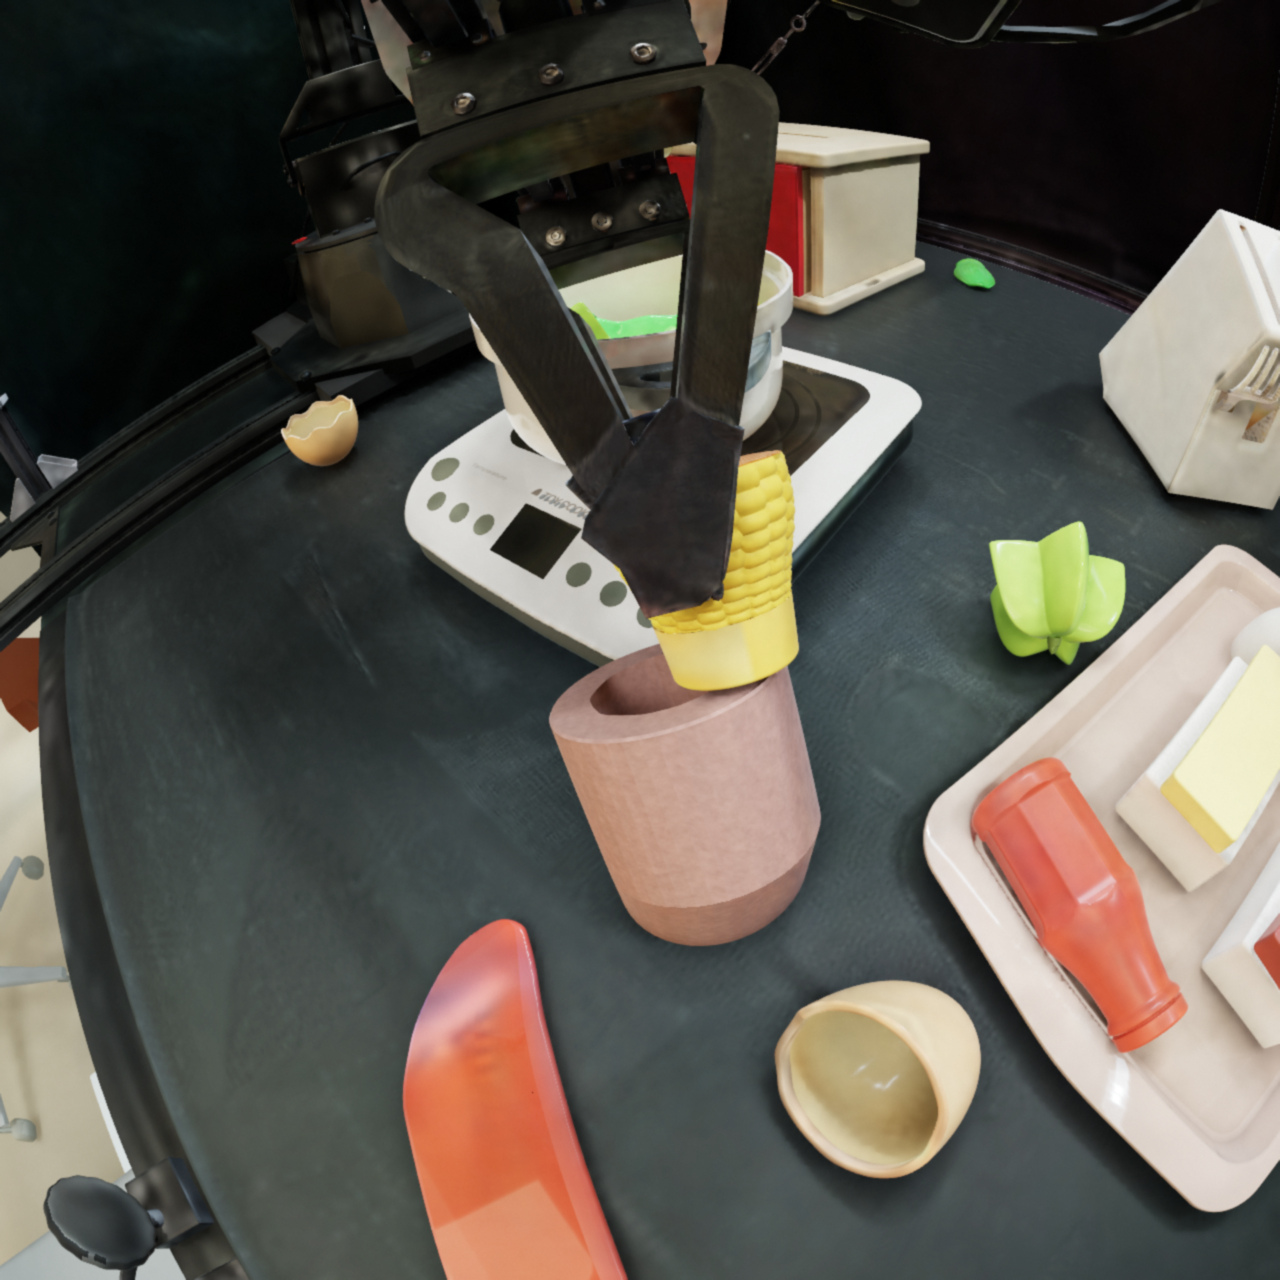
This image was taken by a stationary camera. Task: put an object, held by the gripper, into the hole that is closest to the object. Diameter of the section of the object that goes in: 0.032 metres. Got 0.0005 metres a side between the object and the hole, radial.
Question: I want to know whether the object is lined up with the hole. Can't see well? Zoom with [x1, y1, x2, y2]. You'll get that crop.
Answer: [610, 420, 1110, 920]
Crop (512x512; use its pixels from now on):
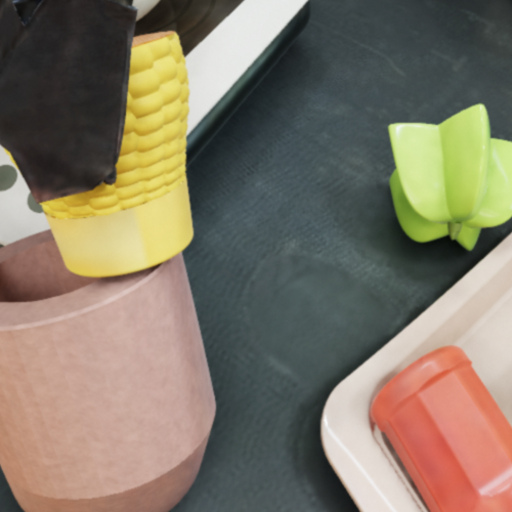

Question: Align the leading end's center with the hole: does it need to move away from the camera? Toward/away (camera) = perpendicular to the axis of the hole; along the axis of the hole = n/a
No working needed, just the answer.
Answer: Yes

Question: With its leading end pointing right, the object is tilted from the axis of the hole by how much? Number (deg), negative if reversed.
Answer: -1

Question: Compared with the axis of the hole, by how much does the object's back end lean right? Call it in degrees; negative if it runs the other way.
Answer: 1
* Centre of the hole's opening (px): [55, 264]
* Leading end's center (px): [129, 249]
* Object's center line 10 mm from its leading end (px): [117, 202]
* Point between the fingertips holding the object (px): [81, 167]
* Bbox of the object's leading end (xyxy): [65, 223, 194, 278]
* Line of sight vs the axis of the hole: 70°
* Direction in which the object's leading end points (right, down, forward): [0.28, 0.92, 0.27]
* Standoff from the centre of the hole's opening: 1.2 mm
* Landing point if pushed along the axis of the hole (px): [131, 255]
